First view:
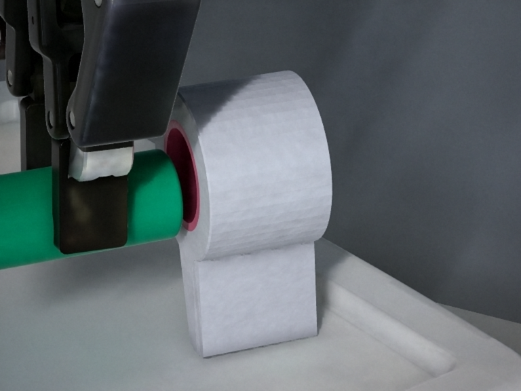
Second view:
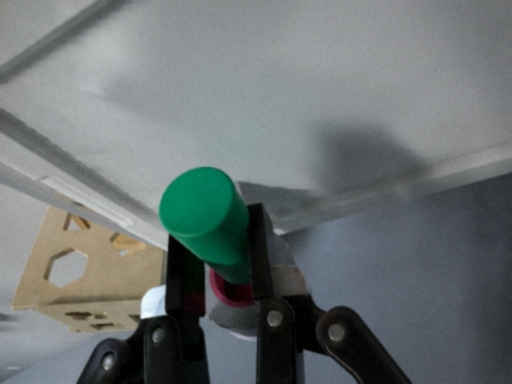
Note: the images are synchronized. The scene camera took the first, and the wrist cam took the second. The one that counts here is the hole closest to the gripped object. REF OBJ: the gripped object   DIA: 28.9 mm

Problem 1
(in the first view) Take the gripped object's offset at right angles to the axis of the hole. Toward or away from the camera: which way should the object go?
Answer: Toward the camera

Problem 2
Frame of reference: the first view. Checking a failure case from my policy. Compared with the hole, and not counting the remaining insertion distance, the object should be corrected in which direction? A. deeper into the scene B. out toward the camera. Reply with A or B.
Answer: B

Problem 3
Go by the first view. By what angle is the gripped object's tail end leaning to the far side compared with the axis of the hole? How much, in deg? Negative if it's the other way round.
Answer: -4

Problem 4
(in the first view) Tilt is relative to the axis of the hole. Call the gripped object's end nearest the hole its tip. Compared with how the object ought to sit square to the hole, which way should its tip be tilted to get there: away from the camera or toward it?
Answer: Toward it
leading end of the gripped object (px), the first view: [167, 193]
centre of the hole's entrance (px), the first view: [181, 175]
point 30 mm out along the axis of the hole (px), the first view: [90, 190]
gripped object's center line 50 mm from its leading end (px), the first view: [16, 218]
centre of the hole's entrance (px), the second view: [242, 271]
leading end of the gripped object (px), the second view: [243, 257]
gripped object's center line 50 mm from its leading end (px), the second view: [207, 213]
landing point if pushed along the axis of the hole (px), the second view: [245, 260]
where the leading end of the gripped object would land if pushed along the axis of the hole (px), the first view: [180, 190]

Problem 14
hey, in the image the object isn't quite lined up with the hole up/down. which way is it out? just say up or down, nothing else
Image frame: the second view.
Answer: up

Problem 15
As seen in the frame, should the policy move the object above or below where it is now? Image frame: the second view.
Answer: Below
